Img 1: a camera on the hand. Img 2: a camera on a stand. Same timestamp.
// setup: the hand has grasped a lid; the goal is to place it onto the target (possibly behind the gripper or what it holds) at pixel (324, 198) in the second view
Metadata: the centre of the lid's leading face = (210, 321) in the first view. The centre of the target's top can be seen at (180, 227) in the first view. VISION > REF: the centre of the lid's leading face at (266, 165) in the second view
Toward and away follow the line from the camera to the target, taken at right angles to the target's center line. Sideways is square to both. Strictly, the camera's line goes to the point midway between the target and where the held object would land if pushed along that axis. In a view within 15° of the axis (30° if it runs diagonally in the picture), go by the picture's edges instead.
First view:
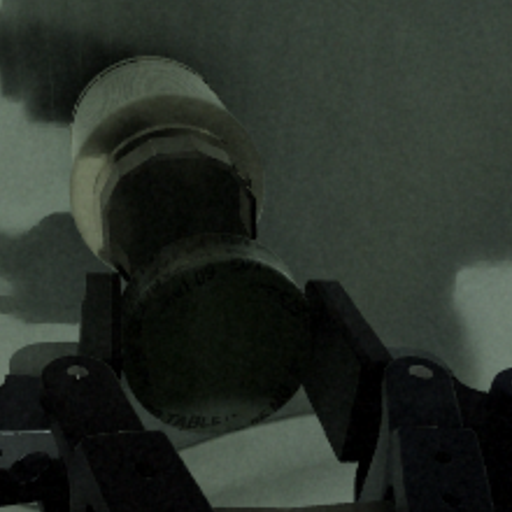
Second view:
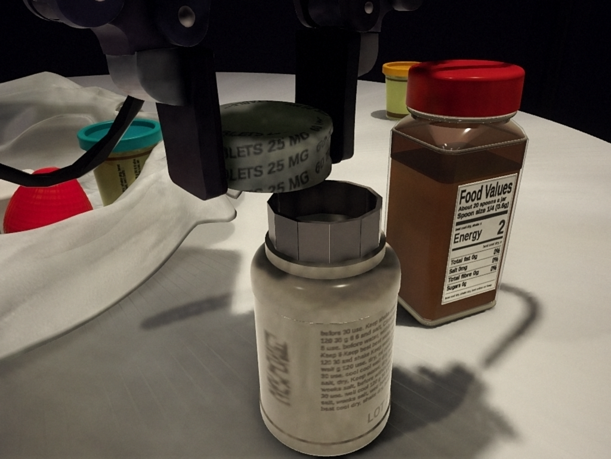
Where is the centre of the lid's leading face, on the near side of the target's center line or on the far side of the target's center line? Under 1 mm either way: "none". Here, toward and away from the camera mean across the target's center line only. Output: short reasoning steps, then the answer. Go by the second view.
The second view: leading end at (266, 165), target at (324, 198)
The first view: leading end at (210, 321), target at (180, 227)
Let g be the gap along the axis, d the offset away from the second view's camera, and s the offset to the right in the second view
s ≈ -17.0 mm
In the second view it looks 10.0 mm out along the axis: 0.92 g + 0.39 d + 0.03 s = 10.0
In the first view it looks -0.5 mm across the axis (right is positive): -0.88 d - 0.48 s = -0.5
Solving: g = 7.3 mm, d = 9.8 mm
=> far side
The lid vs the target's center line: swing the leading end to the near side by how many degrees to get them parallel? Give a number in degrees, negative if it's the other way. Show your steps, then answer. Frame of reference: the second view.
Leading end at (266, 165)
10 mm back along its center line: (266, 133)
If it were straight, that would be at (264, 133)
The difference has a component of 0.4 px to the near side
At about 0.96 px/mm, that's 0.4 / 0.96 = 0.4 mm
Its back end leans asin(0.4 / 10) = 2° that way, so its leading end points to the far side
=> +2
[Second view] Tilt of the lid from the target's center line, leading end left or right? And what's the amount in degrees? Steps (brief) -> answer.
Leading end at (266, 165)
10 mm back along its center line: (266, 133)
If it were straight, that would be at (264, 133)
The difference has a component of 1.7 px right
At about 3.42 px/mm, that's 1.7 / 3.42 = 0.5 mm
Its back end leans asin(0.5 / 10) = 3° that way, so its leading end points left
=> 3° left
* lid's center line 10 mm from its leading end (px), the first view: (217, 341)
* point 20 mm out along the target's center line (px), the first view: (193, 265)
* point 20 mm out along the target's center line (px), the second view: (325, 131)
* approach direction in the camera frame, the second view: [0.02, 0.89, 0.45]
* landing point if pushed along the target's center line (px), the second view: (267, 187)
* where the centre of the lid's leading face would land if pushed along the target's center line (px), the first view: (205, 306)
